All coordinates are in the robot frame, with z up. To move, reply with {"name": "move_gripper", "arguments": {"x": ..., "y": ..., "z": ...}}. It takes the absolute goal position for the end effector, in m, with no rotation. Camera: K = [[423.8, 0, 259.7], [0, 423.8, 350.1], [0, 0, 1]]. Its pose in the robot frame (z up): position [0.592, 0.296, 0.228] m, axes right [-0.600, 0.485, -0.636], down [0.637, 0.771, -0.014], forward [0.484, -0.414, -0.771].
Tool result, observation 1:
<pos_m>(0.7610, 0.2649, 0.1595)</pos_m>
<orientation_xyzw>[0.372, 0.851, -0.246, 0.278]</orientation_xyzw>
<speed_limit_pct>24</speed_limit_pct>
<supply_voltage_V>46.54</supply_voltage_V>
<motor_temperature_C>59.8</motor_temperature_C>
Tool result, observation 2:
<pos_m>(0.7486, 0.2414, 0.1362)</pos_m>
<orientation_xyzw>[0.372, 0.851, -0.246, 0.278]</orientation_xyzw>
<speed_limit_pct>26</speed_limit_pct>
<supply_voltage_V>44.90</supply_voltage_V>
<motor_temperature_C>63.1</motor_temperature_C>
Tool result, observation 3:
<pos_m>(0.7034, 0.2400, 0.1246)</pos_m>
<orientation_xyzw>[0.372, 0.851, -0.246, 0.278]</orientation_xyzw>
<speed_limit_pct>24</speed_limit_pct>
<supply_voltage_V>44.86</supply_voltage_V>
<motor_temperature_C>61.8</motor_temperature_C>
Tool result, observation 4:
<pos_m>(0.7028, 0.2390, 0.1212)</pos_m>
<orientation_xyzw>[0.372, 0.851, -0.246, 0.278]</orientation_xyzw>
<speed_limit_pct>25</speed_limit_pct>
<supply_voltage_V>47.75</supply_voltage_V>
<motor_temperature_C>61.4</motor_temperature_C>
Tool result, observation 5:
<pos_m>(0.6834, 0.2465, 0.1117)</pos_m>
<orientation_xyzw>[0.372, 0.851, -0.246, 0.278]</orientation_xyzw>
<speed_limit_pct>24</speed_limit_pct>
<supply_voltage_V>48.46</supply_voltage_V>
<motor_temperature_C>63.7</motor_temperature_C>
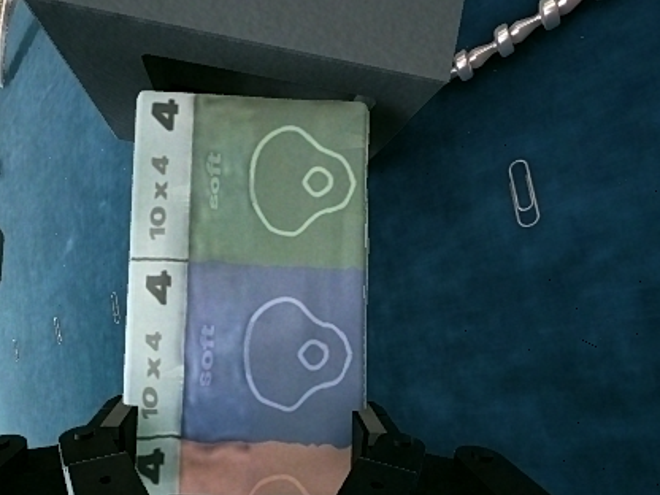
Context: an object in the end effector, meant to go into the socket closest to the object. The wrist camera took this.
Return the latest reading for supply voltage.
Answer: 48.46 V
